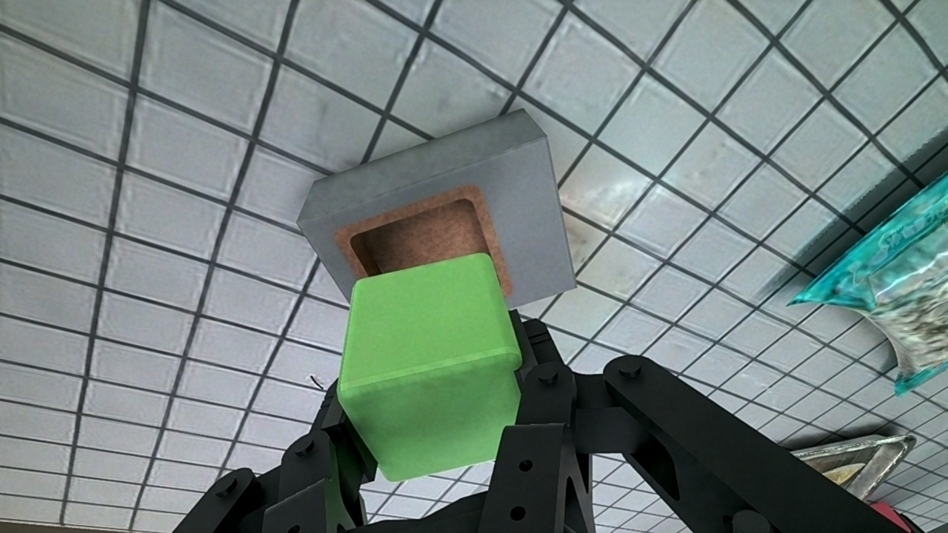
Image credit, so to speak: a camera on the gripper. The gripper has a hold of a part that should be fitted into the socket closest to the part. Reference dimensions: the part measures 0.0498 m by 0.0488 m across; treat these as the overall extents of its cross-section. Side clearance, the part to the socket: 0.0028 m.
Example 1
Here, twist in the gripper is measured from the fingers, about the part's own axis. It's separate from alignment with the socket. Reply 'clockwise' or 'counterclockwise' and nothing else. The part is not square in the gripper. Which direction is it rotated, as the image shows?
clockwise
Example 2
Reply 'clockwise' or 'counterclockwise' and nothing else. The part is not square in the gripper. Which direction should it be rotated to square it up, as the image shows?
counterclockwise
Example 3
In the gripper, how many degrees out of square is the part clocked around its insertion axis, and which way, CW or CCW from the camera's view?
6° CW
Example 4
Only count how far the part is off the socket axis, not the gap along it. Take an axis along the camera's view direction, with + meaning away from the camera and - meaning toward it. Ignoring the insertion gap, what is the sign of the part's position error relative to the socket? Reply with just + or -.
-
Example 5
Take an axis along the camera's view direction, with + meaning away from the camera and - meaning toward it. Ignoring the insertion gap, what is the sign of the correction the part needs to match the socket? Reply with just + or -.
+
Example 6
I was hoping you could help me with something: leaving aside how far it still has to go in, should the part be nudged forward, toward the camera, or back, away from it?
back
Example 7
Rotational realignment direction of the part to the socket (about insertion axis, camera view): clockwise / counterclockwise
counterclockwise
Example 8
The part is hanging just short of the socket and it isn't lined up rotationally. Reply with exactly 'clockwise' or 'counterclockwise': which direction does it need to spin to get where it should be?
counterclockwise
